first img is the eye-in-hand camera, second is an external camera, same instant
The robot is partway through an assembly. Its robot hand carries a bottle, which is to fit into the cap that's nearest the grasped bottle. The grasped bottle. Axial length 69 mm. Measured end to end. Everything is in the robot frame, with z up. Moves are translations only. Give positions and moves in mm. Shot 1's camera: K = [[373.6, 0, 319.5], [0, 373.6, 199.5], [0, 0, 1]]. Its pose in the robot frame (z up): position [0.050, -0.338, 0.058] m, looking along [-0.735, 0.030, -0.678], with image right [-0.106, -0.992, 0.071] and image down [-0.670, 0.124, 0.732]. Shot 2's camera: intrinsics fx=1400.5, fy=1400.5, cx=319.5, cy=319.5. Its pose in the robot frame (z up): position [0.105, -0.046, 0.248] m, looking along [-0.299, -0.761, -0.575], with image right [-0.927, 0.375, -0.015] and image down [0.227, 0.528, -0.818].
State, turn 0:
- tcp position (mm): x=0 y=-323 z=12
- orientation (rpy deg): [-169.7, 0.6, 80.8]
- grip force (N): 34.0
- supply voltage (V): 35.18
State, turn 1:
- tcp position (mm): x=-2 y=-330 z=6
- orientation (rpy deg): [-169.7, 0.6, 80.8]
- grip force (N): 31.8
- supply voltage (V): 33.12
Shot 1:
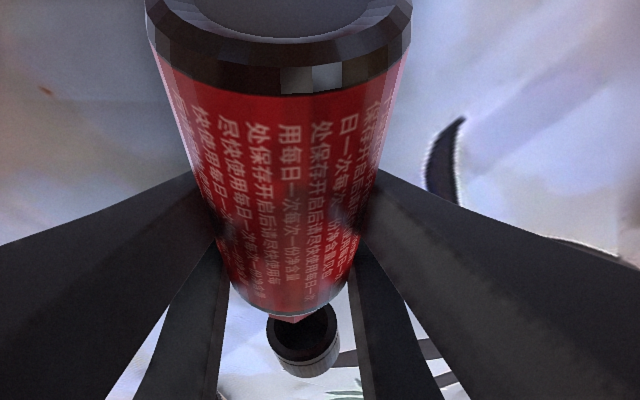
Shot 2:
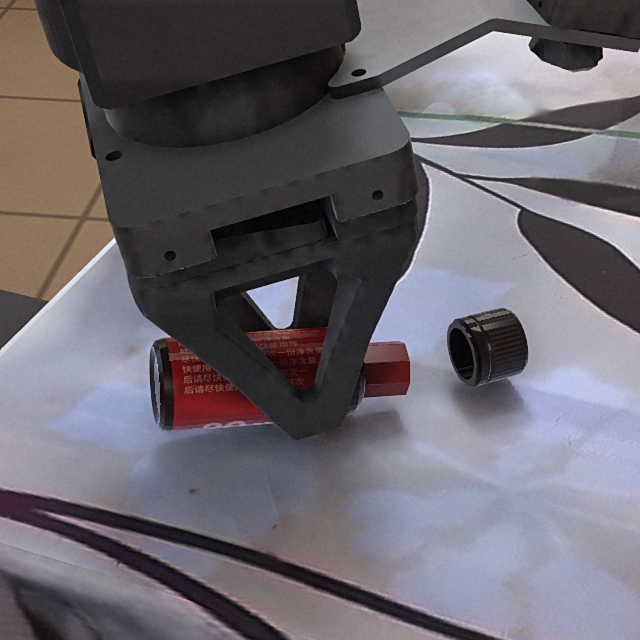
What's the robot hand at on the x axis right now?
-2
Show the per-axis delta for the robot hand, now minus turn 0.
x=-2 y=-7 z=-6
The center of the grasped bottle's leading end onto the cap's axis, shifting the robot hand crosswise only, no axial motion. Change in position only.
x=0 y=0 z=0
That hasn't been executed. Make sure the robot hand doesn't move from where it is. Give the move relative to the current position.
x=0 y=0 z=0
